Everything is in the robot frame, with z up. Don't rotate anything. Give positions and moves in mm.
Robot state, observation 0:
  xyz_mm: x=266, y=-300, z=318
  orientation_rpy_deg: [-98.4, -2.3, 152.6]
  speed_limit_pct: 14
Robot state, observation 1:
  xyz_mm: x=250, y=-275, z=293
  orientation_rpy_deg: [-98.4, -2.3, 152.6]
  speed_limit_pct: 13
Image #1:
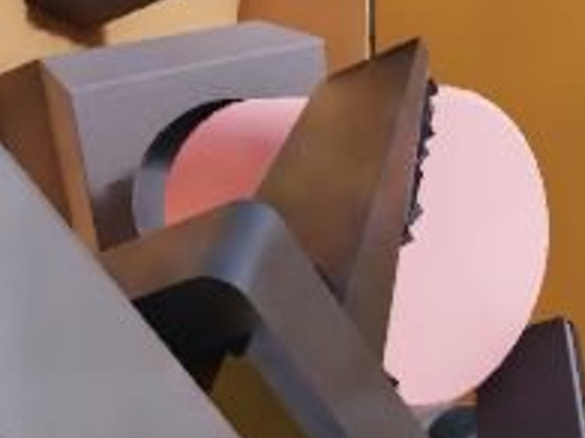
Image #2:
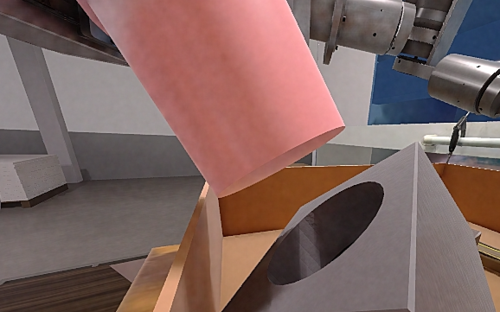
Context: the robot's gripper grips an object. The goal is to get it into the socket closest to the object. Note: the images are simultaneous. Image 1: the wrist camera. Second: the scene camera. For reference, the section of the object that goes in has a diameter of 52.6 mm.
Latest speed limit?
13%

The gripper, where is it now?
x=250, y=-275, z=293

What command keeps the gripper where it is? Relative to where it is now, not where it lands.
x=0, y=0, z=0

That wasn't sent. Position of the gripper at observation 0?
x=266, y=-300, z=318
